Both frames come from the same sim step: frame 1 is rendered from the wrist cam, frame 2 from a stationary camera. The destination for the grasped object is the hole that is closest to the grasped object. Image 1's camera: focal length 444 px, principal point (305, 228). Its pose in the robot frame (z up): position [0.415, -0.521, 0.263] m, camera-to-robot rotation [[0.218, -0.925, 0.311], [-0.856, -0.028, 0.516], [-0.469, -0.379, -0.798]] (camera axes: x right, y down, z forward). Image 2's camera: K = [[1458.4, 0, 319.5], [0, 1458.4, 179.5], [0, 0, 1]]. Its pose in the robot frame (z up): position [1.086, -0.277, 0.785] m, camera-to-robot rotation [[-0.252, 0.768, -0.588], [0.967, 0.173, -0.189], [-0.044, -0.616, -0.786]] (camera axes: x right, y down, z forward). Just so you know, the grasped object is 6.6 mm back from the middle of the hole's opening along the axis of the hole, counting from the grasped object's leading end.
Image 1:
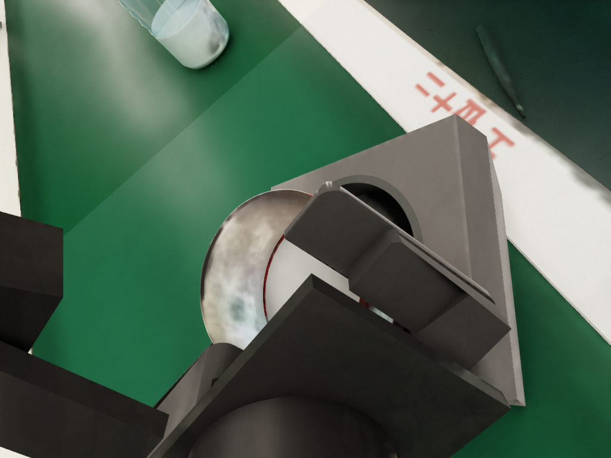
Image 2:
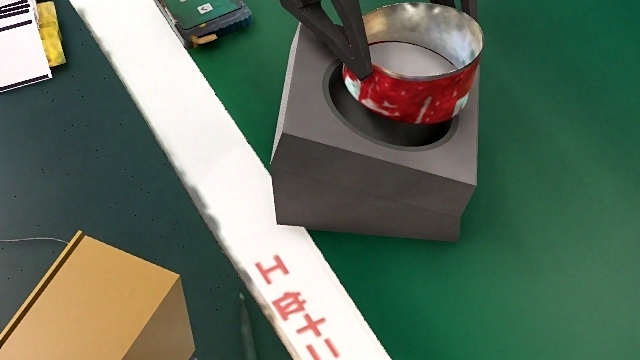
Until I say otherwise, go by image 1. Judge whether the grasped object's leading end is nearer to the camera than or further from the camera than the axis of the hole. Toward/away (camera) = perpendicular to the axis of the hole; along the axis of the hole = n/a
Further
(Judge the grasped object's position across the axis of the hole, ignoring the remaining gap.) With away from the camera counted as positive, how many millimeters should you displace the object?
-3.4 mm
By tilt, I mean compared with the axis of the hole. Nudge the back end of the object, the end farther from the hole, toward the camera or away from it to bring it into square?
Away from it
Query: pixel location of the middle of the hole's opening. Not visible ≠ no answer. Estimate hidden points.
(343, 262)
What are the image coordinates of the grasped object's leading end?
(324, 288)
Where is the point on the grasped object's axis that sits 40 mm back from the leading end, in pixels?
(268, 280)
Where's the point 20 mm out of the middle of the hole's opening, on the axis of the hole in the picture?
(315, 256)
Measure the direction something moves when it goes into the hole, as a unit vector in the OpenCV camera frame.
[0.72, 0.19, 0.67]
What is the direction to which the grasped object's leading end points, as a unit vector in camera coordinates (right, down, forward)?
[0.64, 0.19, 0.75]
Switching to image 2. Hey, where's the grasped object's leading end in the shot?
(405, 82)
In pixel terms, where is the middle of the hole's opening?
(391, 100)
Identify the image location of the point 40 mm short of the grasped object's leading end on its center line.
(418, 34)
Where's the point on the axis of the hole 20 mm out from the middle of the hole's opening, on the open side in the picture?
(400, 77)
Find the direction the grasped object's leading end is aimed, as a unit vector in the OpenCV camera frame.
[-0.17, 0.72, 0.68]
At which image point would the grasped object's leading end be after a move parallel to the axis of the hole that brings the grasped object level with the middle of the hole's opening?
(402, 89)
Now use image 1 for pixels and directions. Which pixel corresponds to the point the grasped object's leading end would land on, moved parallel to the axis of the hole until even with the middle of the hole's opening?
(333, 289)
